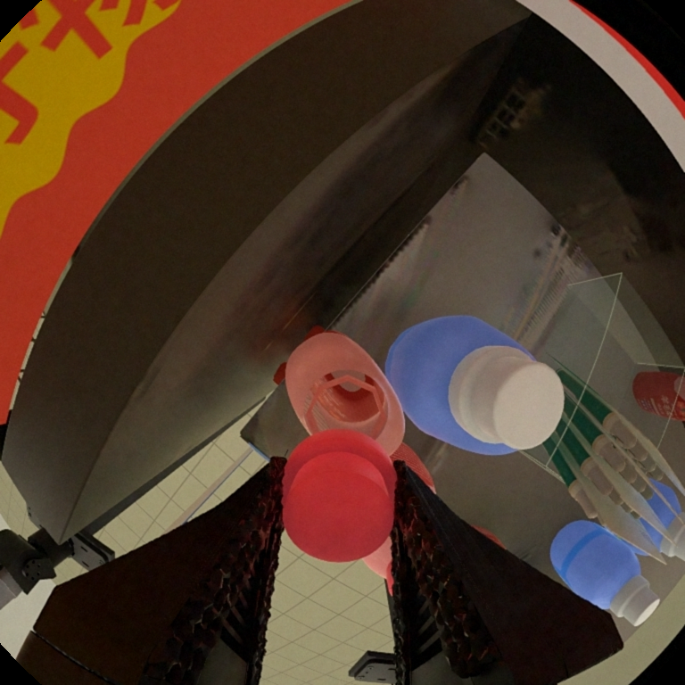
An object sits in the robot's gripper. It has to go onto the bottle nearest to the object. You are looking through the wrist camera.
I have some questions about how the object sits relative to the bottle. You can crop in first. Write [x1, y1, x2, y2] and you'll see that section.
[270, 320, 540, 590]
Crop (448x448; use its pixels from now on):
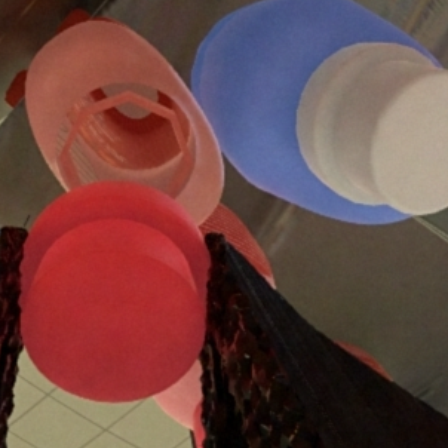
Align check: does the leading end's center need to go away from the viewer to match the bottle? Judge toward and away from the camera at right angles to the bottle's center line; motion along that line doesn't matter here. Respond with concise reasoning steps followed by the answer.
Leading end at [115, 268], bottle at [125, 160]
Gap along the axis ≈ 21.9 mm
Pushed straight on, it lands at [116, 228]
Its miss has a component of 67.7 px away from the viewer
Scale that way ≈ 4.05 px/mm
Offset = 67.7 / 4.05 = 16.7 mm
Answer: No
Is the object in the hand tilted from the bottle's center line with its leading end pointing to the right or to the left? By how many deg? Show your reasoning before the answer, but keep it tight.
Leading end at [115, 268]
20 mm back along its center line: [113, 314]
If it were straight, that would be at [112, 321]
The difference has a component of 0.4 px to the right
At about 6.27 px/mm, that's 0.4 / 6.27 = 0.1 mm
Its rear end leans asin(0.1 / 20) = 0° that way
Answer: 0 degrees
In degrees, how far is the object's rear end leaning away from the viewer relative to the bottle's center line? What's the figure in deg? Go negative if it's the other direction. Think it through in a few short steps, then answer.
Leading end at [115, 268]
20 mm back along its center line: [113, 314]
If it were straight, that would be at [112, 321]
The difference has a component of 6.6 px toward the viewer
At about 5.08 px/mm, that's 6.6 / 5.08 = 1.3 mm
Its rear end leans asin(1.3 / 20) = 4° that way, so its leading end points away from the viewer
Answer: -4
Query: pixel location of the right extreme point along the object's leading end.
[207, 268]
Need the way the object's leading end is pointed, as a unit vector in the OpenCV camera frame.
[0.00, 0.05, 1.00]
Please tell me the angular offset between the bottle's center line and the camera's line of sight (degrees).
14
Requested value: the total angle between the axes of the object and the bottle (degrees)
4
